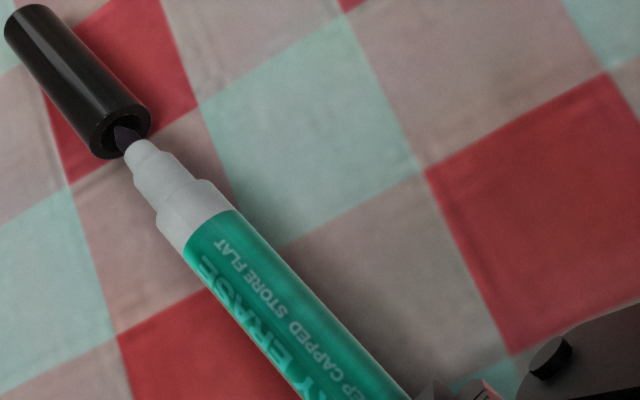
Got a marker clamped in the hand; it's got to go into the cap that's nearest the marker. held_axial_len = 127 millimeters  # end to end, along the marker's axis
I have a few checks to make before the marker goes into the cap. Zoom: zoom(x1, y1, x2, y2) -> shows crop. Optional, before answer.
zoom(40, 60, 180, 200)
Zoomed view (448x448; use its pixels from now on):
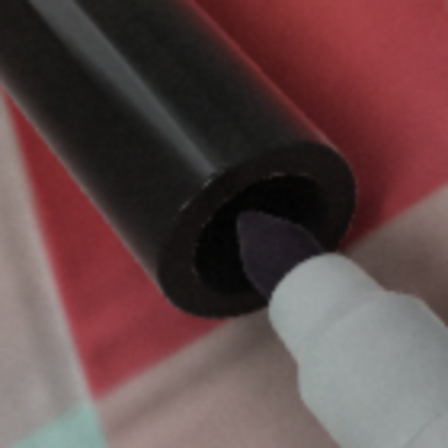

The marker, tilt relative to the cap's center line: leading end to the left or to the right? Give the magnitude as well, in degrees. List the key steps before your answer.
Leading end at (245,217)
20 mm back along its center line: (408,401)
If it were straight, that would be at (404,402)
The difference has a component of 3.1 px to the right
At about 15.07 px/mm, that's 3.1 / 15.07 = 0.2 mm
Its tail end leans asin(0.2 / 20) = 1° that way, so its leading end points to the left
Answer: left, 1°

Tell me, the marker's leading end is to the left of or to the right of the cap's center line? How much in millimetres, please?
left, 0.1 mm

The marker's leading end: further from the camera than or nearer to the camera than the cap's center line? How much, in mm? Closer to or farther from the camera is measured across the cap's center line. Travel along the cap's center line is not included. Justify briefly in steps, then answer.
Leading end at (245,217), cap at (262,235)
Gap along the axis ≈ 1.9 mm
Pushed straight in, it lands at (230,200)
Its miss has a component of 46.9 px nearer to the camera
Scale that way ≈ 8.76 px/mm
Offset = 46.9 / 8.76 = 5.4 mm
Answer: nearer, 5.4 mm

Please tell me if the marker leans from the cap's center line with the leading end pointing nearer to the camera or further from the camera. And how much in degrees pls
nearer, 1°
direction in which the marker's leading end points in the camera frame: [-0.65, -0.66, 0.38]
